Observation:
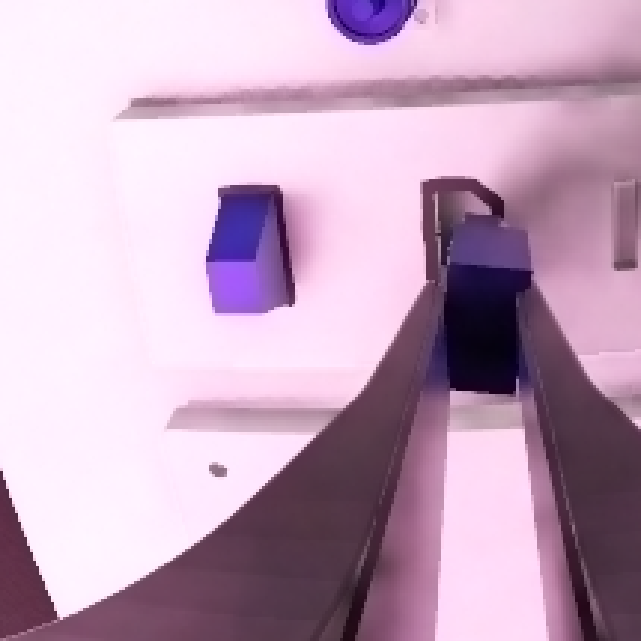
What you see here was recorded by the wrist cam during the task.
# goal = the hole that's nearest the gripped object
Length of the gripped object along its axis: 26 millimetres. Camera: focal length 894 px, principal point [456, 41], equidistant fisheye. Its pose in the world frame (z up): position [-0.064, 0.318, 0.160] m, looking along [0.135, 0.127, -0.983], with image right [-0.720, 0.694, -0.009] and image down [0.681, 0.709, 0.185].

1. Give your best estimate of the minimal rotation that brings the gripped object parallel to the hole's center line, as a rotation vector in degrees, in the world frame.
[-1, 0, 0]
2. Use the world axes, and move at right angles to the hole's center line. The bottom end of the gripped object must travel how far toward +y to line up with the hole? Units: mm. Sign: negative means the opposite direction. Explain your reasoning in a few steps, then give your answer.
Move to the right ≈ -3.1 mm, along [-0.74, 0.67, 0.00]
Move further from the camera ≈ -2.2 mm, along [0.67, 0.74, 0.00]
y: -3.1 × 0.67 + -2.2 × 0.74 = -3.7 mm
Answer: -3.7
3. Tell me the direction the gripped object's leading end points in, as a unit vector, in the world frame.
[-0.01, 0.02, -1.00]
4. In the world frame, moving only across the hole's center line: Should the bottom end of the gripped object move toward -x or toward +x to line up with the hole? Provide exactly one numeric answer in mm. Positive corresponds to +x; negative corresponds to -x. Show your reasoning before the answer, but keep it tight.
Move to the right ≈ -3.1 mm, along [-0.74, 0.67, 0.00]
Move further from the camera ≈ -2.2 mm, along [0.67, 0.74, 0.00]
x: -3.1 × -0.74 + -2.2 × 0.67 = 0.8 mm
Answer: 0.8
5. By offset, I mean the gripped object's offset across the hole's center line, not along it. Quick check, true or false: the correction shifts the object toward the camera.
True
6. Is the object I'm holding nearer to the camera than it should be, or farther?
It's farther than it should be.
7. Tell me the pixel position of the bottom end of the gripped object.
[483, 259]
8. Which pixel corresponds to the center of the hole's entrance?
[464, 239]
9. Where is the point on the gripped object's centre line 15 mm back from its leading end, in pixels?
[483, 297]
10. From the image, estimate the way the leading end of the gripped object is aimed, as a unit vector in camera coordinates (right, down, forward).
[0.03, -0.17, 0.98]
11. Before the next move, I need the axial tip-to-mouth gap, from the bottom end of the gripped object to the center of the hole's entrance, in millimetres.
3.6
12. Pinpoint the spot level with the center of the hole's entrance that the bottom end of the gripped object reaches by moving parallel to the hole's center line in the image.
[482, 250]
